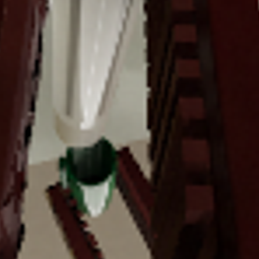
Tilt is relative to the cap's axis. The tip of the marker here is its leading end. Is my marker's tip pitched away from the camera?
Yes.
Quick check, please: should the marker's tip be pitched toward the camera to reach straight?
Yes
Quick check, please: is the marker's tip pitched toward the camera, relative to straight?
No
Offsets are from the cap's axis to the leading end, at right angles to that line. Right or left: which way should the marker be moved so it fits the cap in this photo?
right
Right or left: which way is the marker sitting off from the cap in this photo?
left
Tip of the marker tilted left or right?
Left
